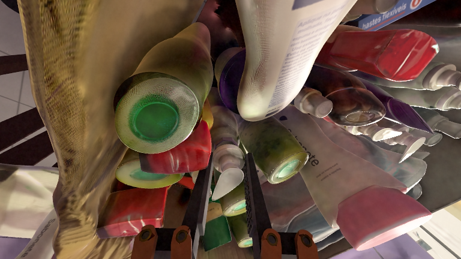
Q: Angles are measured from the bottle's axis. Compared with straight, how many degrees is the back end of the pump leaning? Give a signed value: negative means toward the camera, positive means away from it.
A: -7°

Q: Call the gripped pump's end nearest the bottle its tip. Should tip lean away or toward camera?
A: toward

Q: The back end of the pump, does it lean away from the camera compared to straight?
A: No

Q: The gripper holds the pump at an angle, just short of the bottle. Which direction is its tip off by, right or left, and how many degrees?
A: Right, 5 degrees
